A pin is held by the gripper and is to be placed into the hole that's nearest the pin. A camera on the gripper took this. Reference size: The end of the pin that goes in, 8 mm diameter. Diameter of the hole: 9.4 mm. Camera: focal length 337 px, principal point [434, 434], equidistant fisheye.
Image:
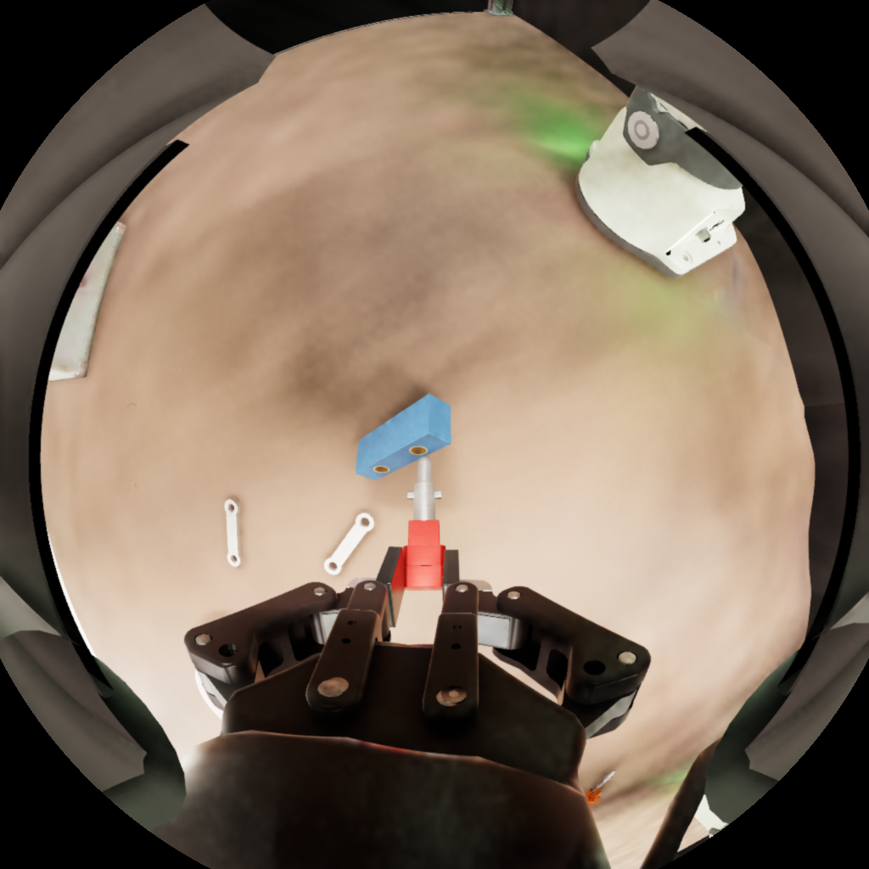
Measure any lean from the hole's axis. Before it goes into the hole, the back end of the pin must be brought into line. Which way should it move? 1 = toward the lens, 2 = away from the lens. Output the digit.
2
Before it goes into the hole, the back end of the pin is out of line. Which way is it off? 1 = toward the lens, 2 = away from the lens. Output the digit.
1
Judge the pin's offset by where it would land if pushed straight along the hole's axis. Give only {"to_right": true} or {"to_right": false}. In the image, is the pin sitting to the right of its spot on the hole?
{"to_right": true}
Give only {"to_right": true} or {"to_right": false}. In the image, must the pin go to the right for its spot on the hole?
{"to_right": false}
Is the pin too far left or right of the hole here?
right
